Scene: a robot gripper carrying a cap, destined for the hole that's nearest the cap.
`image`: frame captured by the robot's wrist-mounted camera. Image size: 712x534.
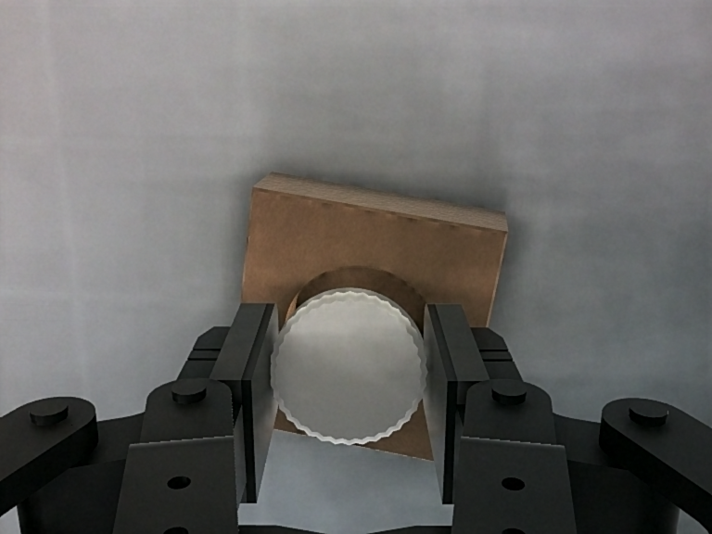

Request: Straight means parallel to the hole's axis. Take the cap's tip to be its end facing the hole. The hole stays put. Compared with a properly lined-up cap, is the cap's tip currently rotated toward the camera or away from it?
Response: The tip is rotated 20° away from the camera.
